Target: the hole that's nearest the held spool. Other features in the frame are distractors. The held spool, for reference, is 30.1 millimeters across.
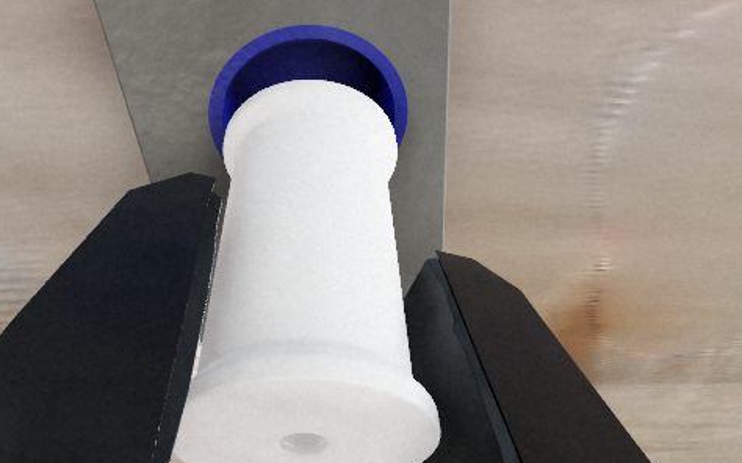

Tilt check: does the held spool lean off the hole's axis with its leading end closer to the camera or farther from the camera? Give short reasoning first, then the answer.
Leading end at (310, 149)
30 mm back along its center line: (306, 295)
If it were straight, that would be at (317, 271)
The difference has a component of 25.3 px farther from the camera
At about 5.41 px/mm, that's 25.3 / 5.41 = 4.7 mm
Its tail end leans asin(4.7 / 30) = 9° that way, so its leading end points closer to the camera
=> Closer
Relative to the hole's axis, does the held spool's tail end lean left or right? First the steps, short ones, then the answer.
Leading end at (310, 149)
30 mm back along its center line: (306, 295)
If it were straight, that would be at (317, 271)
The difference has a component of 12.3 px left
At about 7.53 px/mm, that's 12.3 / 7.53 = 1.6 mm
Its tail end leans asin(1.6 / 30) = 3° that way, so its leading end points right
=> Left
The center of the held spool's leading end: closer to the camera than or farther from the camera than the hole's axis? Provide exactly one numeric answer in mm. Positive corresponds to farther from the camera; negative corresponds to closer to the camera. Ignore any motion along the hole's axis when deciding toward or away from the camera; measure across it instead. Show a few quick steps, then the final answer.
Leading end at (310, 149), hole at (309, 120)
Gap along the axis ≈ 3.5 mm
Pushed straight in, it lands at (309, 139)
Its miss has a component of 19.1 px farther from the camera
Scale that way ≈ 4.8 px/mm
Offset = 19.1 / 4.8 = 4.0 mm
=> 4.0
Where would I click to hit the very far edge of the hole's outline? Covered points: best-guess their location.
(313, 190)
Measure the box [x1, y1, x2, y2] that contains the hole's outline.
[221, 38, 394, 190]
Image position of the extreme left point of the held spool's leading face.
(225, 151)
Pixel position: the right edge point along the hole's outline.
(394, 115)
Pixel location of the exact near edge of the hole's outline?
(304, 38)
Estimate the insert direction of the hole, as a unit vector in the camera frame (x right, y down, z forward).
[-0.05, -0.52, 0.85]
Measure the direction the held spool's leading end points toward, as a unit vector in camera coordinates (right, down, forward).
[0.00, -0.65, 0.76]
